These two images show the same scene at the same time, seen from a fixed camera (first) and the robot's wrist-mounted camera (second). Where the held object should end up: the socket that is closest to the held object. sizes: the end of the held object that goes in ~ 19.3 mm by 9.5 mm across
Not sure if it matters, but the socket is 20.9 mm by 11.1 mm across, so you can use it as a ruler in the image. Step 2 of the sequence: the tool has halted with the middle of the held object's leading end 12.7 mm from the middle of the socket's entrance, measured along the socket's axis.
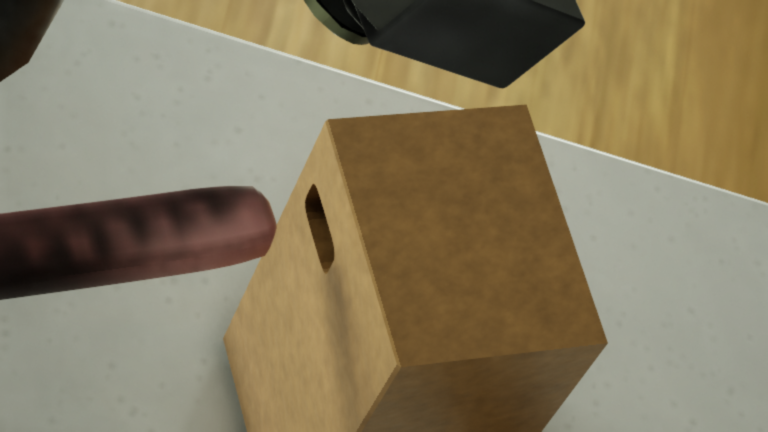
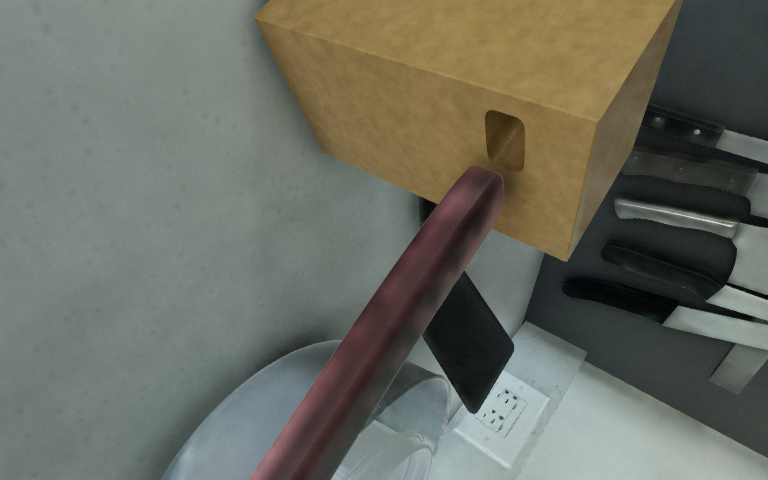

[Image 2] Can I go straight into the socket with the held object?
Not yet. Swing the held object's back end 4 deg toward the viewer, pivoting on its leading end. Shift the held object 3 mm to the left and 3 mm away from the viewer. Then push it straight in.
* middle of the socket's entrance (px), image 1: (319, 228)
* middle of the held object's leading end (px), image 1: (270, 217)
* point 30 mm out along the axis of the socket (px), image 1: (197, 239)
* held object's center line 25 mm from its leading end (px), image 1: (168, 235)
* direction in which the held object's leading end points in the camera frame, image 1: [0.91, -0.16, 0.38]
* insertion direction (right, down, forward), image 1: [0.93, -0.08, 0.37]
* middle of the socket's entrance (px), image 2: (504, 142)
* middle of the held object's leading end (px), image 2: (492, 179)
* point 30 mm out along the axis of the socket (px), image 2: (442, 231)
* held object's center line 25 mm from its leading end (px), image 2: (435, 262)
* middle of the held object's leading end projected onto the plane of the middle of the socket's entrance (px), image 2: (518, 142)
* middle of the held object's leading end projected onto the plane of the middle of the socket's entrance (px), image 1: (321, 213)

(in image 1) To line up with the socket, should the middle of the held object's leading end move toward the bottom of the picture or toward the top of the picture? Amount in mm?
down, 4 mm

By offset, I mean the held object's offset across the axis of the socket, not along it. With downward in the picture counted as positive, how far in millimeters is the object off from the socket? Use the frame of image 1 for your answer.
-4 mm
